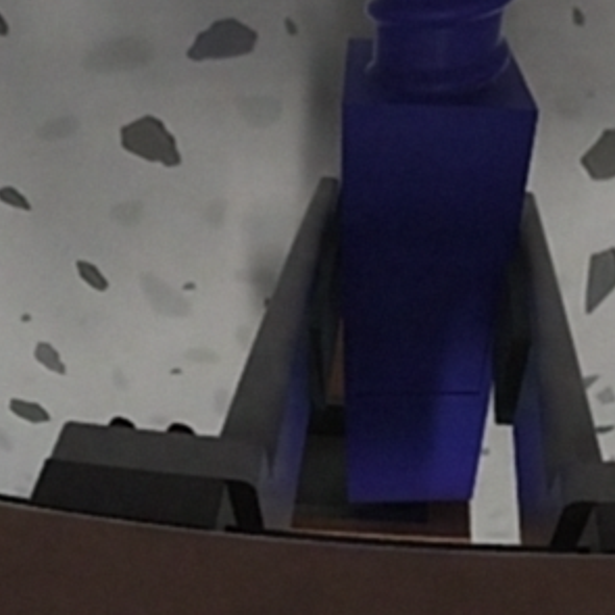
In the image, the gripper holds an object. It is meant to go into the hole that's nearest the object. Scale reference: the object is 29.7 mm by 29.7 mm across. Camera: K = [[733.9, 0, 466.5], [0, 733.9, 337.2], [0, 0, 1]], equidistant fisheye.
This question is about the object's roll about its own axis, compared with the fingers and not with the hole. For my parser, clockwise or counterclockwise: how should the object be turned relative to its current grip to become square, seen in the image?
clockwise
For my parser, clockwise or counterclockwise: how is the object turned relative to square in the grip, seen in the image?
counterclockwise
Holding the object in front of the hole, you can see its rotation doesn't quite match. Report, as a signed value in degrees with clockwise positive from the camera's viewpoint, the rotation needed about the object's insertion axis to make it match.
+5 degrees
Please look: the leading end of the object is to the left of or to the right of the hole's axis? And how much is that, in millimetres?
right, 14.4 mm
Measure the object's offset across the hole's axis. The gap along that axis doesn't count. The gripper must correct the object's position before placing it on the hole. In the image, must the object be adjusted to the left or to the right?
To the left
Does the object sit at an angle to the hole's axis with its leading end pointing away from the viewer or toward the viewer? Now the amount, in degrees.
0°
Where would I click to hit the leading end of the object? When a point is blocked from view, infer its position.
(407,453)
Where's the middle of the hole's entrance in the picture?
(350,454)
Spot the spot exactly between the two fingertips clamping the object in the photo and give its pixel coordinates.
(423,230)
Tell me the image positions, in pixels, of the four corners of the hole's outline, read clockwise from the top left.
(295,402), (416,409), (413,511), (277,502)
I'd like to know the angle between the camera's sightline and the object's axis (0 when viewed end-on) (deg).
39°
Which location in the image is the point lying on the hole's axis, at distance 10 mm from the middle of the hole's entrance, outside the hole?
(349,428)
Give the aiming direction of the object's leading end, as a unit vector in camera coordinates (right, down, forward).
[-0.10, 0.74, 0.67]
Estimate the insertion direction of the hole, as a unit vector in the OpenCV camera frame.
[-0.09, 0.74, 0.67]
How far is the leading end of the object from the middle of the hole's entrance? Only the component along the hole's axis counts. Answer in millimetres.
1.9 mm
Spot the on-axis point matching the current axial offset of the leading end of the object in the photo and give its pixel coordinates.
(350,449)
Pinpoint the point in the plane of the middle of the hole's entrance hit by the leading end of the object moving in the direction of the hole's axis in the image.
(406,457)
